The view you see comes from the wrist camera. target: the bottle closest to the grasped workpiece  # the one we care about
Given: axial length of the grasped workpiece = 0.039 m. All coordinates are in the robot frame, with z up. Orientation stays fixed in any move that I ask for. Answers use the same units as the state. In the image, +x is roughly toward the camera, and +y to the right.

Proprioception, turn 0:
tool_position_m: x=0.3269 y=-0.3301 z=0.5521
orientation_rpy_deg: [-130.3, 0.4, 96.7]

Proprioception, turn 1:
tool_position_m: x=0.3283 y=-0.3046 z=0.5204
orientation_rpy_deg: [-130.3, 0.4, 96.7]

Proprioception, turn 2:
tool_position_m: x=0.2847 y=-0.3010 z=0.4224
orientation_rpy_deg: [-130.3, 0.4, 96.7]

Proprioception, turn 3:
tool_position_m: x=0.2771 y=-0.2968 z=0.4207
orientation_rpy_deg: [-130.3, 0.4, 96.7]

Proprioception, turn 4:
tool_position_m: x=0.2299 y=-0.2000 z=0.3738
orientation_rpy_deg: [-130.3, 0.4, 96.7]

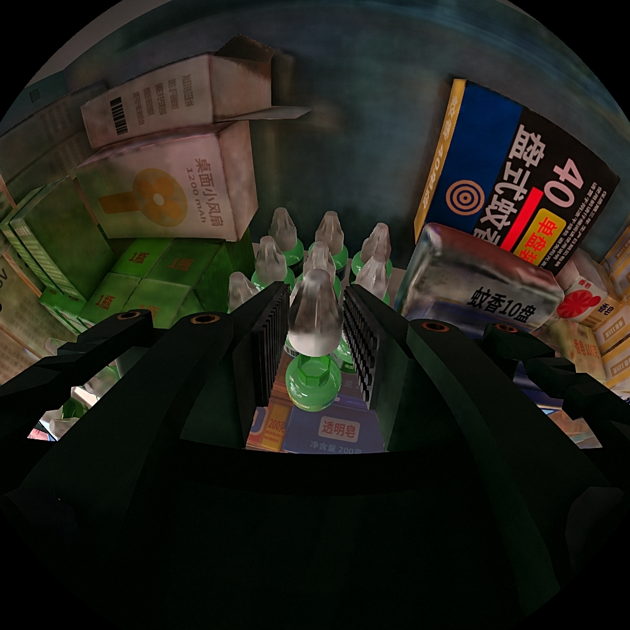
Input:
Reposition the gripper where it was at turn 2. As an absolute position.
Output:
x=0.2847 y=-0.3010 z=0.4224
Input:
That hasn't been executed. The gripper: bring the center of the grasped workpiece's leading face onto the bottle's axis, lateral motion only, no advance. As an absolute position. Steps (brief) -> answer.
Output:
Now at x=0.2299 y=-0.2000 z=0.3738
Move by x=0.0021 y=0.0006 z=0.0000
x: 0.2299 + 0.0021 = 0.2320
y: -0.2000 + 0.0006 = -0.1994
z: 0.3738 + 0.0000 = 0.3738
Answer: x=0.2320 y=-0.1994 z=0.3738
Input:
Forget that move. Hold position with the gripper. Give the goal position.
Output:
x=0.2299 y=-0.2000 z=0.3738
